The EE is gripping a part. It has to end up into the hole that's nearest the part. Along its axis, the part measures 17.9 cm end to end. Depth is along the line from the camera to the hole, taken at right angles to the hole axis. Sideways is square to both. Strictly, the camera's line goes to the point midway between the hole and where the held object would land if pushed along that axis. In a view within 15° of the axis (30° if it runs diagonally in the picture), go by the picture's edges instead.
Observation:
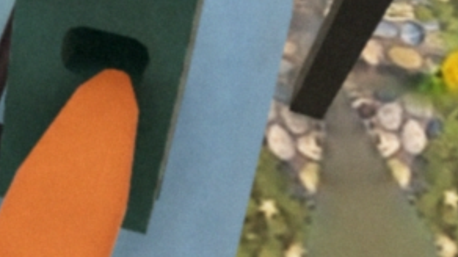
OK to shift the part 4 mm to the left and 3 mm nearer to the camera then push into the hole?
No. Swing the part's back end 5° nearer to the camera, pivoting on its leading end. Then make that move, and guide it straight in.
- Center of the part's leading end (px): (115, 80)
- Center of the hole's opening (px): (104, 56)
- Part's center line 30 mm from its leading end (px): (67, 200)
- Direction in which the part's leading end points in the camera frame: [0.16, -0.49, 0.86]
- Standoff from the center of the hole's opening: 1 mm
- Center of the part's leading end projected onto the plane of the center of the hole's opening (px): (116, 79)
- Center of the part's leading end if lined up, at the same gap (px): (103, 58)
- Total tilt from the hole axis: 6°
